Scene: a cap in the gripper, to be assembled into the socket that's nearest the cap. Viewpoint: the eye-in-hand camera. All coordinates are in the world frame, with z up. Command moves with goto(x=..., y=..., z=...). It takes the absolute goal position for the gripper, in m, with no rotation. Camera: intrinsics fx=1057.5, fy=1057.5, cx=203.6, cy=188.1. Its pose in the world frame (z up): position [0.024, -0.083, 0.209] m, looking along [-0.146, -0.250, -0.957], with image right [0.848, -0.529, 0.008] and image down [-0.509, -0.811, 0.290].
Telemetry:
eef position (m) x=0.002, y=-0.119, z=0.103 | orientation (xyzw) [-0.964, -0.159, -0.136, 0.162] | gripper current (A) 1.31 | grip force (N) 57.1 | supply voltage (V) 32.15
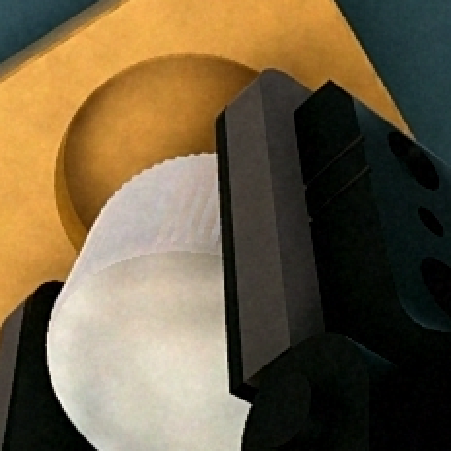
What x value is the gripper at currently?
0.002 m

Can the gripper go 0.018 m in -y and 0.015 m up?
goto(x=0.002, y=-0.137, z=0.118)
